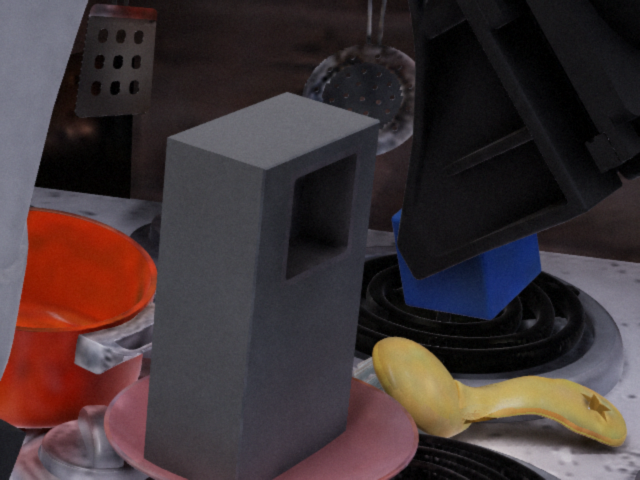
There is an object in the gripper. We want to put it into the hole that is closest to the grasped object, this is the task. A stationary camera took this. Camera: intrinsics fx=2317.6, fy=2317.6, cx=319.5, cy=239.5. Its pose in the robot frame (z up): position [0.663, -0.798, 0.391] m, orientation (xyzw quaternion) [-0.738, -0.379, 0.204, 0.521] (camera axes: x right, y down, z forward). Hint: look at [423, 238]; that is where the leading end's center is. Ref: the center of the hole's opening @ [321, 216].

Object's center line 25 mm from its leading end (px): [498, 249]
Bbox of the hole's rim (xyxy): [285, 152, 357, 281]
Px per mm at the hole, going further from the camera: 1.6
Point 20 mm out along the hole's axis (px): [378, 235]
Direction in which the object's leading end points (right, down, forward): [-0.82, -0.13, 0.55]
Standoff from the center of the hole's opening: 35.0 mm
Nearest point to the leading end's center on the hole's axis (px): [422, 249]
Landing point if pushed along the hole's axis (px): [322, 204]
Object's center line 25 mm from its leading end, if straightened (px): [498, 262]
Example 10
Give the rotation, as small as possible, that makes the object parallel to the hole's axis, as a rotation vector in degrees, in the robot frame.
[-3, 9, 1]
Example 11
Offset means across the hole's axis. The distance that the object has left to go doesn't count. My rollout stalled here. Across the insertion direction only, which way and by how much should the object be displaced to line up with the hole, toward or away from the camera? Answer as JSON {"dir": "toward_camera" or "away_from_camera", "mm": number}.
{"dir": "away_from_camera", "mm": 1.6}
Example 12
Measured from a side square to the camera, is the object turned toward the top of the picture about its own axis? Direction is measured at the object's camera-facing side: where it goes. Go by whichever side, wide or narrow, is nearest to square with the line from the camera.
No
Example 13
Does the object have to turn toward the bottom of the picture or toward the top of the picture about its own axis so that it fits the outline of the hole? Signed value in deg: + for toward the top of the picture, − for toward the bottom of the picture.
12
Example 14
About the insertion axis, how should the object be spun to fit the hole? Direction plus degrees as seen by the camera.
CW 12°
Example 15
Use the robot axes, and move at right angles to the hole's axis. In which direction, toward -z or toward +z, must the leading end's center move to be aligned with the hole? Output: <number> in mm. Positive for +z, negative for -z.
-3.6
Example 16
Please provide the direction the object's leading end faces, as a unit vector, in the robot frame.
[-0.95, -0.27, -0.16]
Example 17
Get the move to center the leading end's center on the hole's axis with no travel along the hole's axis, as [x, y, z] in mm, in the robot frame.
[0.0, 0.0, -3.6]
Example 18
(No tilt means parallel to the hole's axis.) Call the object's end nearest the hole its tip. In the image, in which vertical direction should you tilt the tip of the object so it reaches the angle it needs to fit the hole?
Up
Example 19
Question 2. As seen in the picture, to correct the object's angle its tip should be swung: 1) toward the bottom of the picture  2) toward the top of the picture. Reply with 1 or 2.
2
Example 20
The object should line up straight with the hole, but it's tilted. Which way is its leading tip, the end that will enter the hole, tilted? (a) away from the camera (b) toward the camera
a
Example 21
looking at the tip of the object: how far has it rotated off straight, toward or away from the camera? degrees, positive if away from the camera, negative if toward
+5°
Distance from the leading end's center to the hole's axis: 3.6 mm
